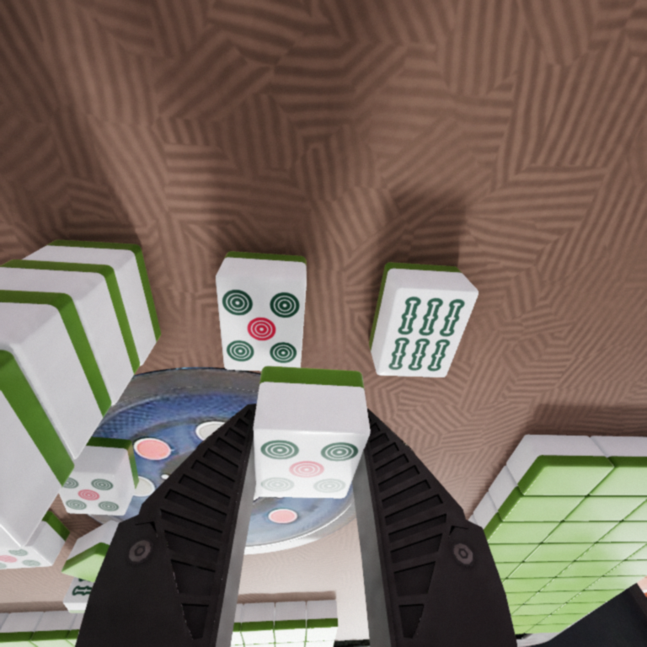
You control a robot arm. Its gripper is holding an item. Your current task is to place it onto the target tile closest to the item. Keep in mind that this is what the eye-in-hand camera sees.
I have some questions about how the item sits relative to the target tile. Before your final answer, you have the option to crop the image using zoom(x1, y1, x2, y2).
zoom(120, 240, 430, 550)
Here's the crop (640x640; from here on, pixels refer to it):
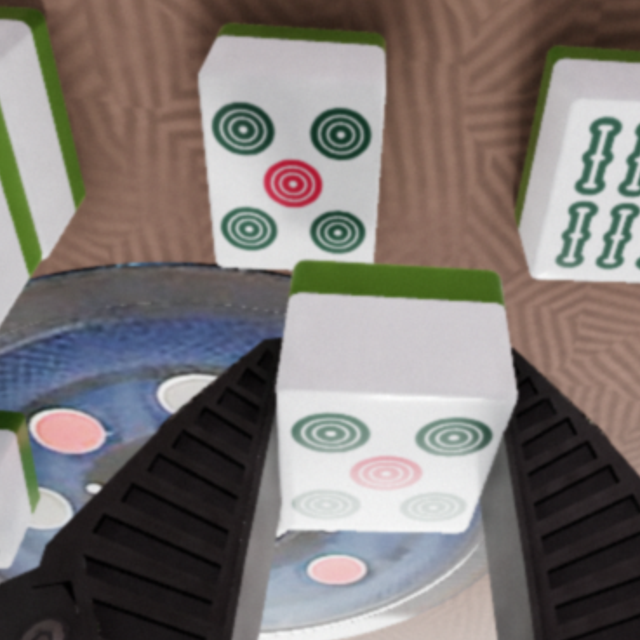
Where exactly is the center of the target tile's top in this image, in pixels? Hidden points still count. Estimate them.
[293, 184]
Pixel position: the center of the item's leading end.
[387, 346]
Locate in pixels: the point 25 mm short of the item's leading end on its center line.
[385, 473]
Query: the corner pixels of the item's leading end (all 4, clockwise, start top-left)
[293, 254], [502, 266], [458, 416], [294, 410]
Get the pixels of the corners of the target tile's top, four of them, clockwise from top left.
[194, 70], [386, 82], [373, 276], [214, 270]
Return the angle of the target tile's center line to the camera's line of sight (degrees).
35.6°
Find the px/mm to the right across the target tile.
4.9
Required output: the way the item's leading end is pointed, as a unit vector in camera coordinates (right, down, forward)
[-0.03, -0.66, 0.76]
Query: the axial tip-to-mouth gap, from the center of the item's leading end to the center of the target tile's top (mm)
26.4 mm
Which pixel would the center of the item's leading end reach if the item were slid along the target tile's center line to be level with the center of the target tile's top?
[386, 256]
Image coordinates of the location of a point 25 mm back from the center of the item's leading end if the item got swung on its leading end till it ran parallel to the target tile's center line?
[388, 463]
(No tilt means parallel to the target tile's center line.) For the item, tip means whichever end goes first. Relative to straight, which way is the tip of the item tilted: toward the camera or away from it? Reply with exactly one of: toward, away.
toward
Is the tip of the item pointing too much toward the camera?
Yes
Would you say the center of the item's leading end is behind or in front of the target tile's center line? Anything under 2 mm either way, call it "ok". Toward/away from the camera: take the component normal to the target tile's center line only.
Behind
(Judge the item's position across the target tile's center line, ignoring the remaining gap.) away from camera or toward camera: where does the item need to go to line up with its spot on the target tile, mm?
toward camera, 18.1 mm
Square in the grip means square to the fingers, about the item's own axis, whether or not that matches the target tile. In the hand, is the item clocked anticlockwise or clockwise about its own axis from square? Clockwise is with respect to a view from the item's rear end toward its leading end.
Clockwise
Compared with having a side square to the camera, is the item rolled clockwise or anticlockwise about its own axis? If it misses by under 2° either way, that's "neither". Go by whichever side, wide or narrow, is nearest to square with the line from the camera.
Clockwise
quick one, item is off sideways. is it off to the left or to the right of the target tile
to the right
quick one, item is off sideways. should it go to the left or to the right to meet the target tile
to the left
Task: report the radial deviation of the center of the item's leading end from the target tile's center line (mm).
27.8 mm
